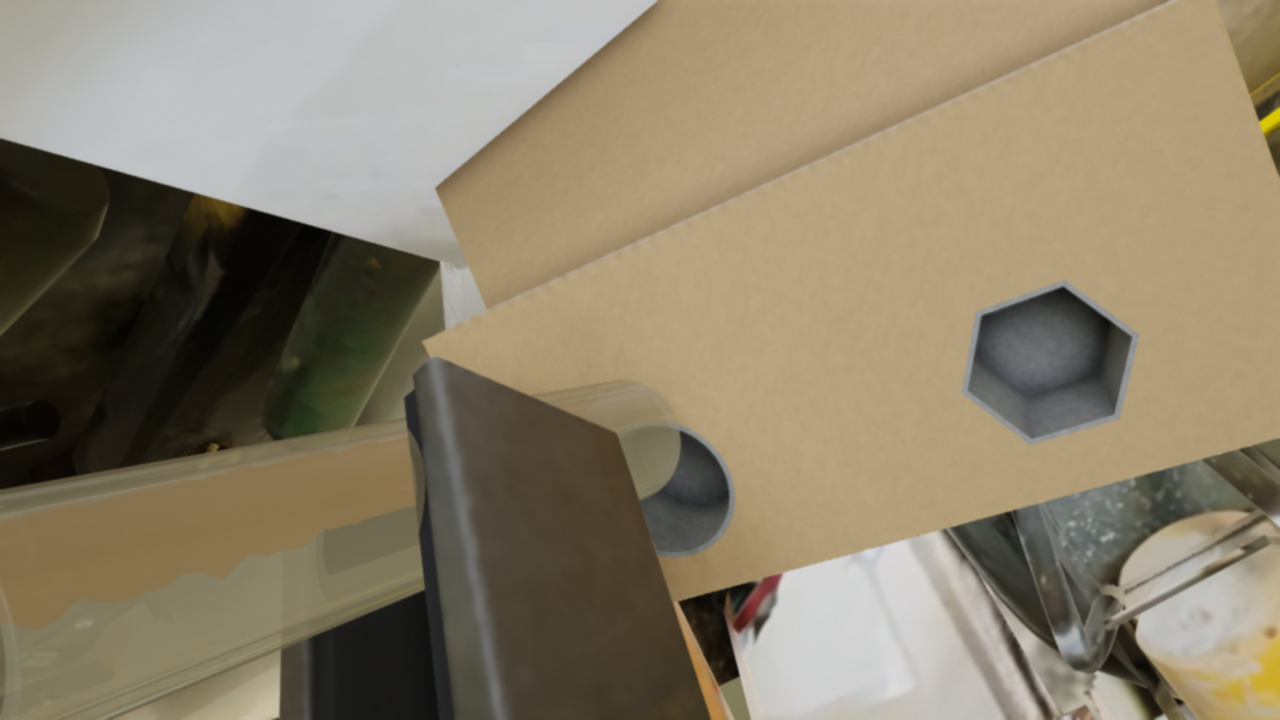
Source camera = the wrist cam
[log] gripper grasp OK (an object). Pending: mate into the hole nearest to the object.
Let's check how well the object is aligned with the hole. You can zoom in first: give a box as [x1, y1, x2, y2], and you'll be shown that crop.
[230, 30, 920, 720]
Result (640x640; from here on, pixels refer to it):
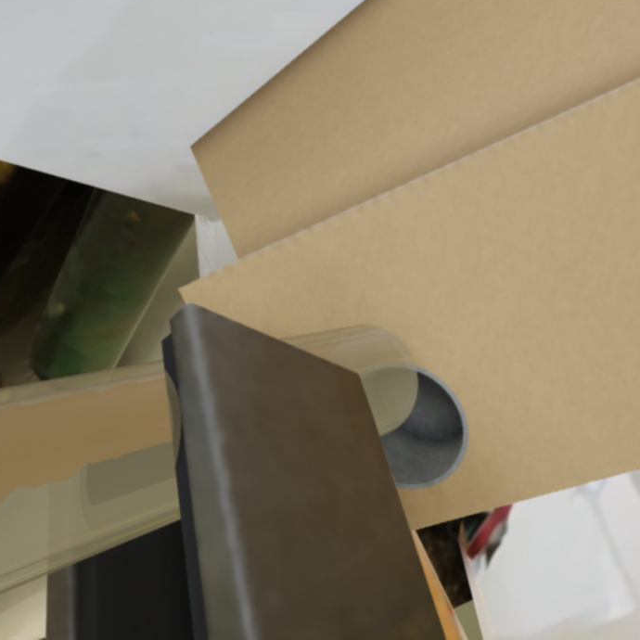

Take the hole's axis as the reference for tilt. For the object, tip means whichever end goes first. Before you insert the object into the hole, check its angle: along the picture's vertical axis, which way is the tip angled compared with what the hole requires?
Down

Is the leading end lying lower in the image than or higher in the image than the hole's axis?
Higher

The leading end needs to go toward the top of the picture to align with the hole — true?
No
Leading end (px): (367, 380)
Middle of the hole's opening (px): (401, 426)
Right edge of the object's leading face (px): (418, 388)
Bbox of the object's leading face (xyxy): [320, 324, 418, 435]
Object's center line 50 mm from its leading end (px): (173, 437)
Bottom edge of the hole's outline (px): (401, 483)
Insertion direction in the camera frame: [0.32, -0.28, 0.90]
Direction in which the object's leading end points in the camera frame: [0.47, -0.07, 0.88]
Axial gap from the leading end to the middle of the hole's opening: 3.7 mm
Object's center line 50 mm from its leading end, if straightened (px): (230, 524)
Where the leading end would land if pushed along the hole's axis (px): (375, 372)
